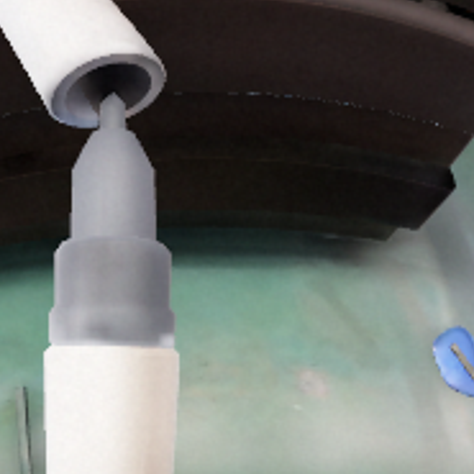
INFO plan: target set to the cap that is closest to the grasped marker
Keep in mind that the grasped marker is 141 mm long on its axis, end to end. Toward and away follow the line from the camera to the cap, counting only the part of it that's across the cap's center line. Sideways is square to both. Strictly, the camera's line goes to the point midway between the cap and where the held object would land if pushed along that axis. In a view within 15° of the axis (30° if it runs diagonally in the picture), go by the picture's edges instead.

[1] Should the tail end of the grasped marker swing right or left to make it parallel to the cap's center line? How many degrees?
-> 24° right
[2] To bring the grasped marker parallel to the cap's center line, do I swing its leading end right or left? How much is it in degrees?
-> 24° left
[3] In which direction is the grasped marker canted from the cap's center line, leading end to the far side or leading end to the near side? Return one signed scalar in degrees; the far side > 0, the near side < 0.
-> -6
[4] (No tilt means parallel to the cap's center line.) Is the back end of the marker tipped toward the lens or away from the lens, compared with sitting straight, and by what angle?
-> Away from the lens, 6°
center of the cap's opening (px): [108, 92]
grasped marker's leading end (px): [112, 94]
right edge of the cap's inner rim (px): [150, 75]
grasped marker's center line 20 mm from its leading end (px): [113, 233]
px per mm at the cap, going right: 8.0
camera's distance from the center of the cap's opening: 6.7 cm
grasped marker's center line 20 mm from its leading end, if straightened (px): [180, 214]
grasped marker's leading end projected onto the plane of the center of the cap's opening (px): [111, 92]
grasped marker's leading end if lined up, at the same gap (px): [109, 94]
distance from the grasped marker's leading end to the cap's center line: 0.5 mm
